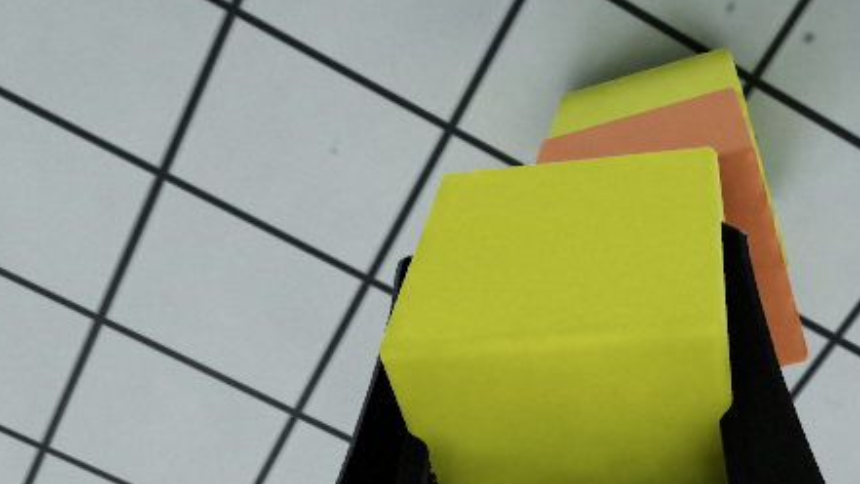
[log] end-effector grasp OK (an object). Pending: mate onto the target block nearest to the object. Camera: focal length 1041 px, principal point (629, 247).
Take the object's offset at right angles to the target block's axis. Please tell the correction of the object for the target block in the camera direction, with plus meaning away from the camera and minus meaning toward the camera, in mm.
+5.9 mm
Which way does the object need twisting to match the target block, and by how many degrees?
Counterclockwise, 9°
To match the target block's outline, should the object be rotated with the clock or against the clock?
against
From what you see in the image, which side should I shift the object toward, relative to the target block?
The right
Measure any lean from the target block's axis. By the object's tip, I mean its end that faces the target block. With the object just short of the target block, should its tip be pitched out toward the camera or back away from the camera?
Back away from the camera
